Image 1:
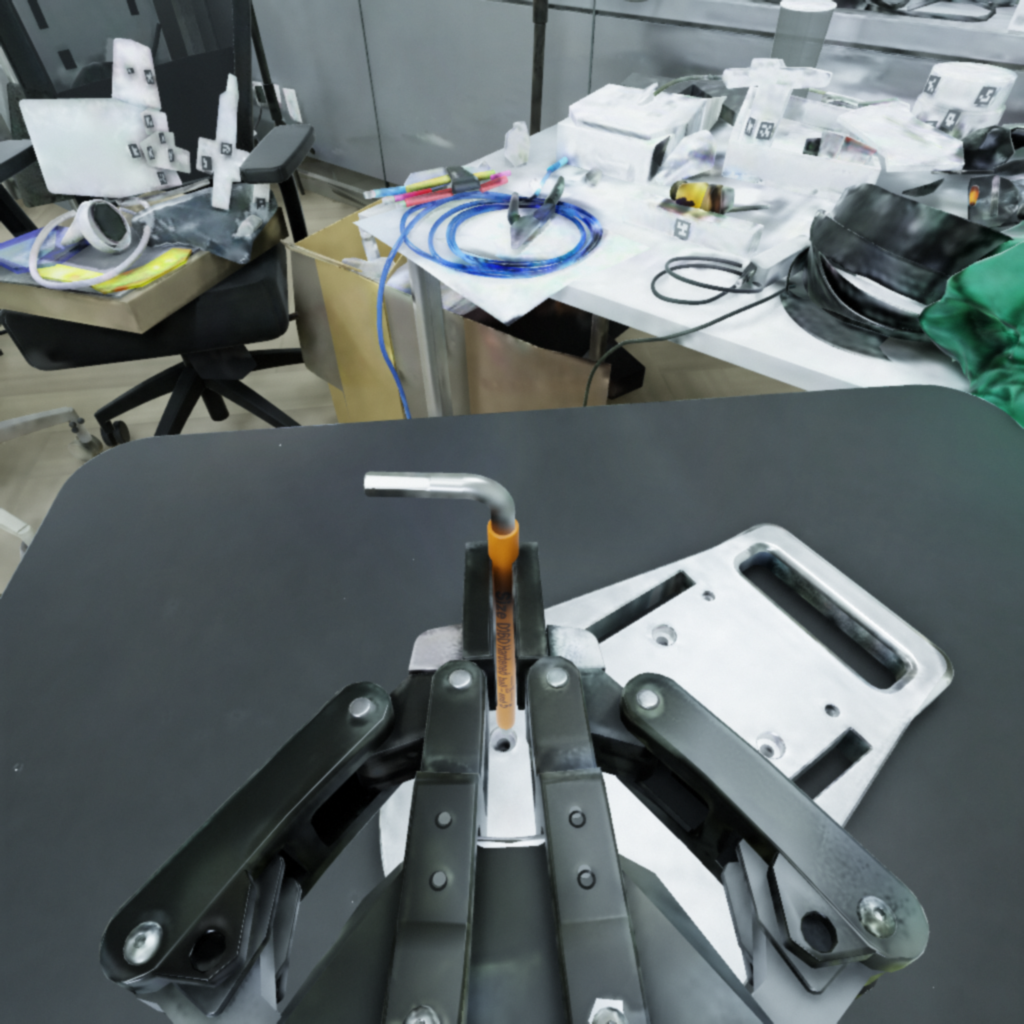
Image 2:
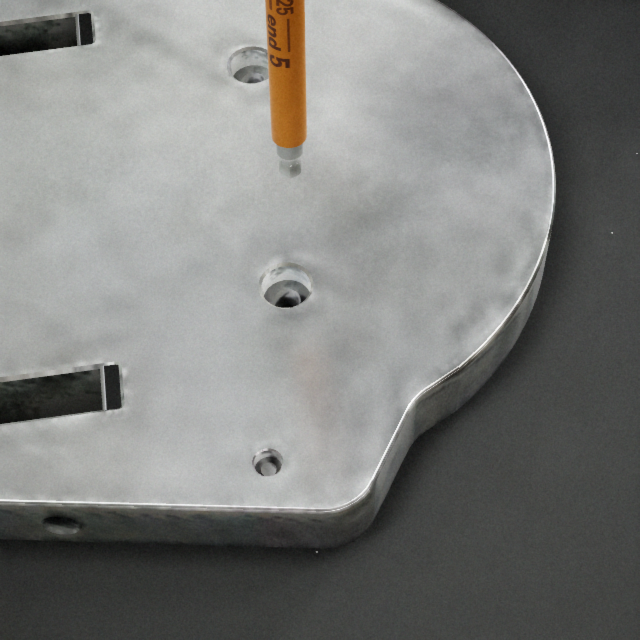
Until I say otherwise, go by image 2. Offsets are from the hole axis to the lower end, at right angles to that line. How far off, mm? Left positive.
-3.2 mm
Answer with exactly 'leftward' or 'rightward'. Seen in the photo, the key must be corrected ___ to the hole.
leftward
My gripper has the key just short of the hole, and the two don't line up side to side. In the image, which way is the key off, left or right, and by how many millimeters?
Right, 3.2 mm
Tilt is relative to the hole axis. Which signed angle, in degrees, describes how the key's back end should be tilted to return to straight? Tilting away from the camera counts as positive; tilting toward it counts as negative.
-5°
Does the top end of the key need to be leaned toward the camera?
Yes
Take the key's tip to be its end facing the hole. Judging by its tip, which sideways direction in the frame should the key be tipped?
Right
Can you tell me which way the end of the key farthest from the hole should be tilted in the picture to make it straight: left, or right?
Left
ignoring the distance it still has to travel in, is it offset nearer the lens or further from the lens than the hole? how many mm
further from the lens, 9.4 mm
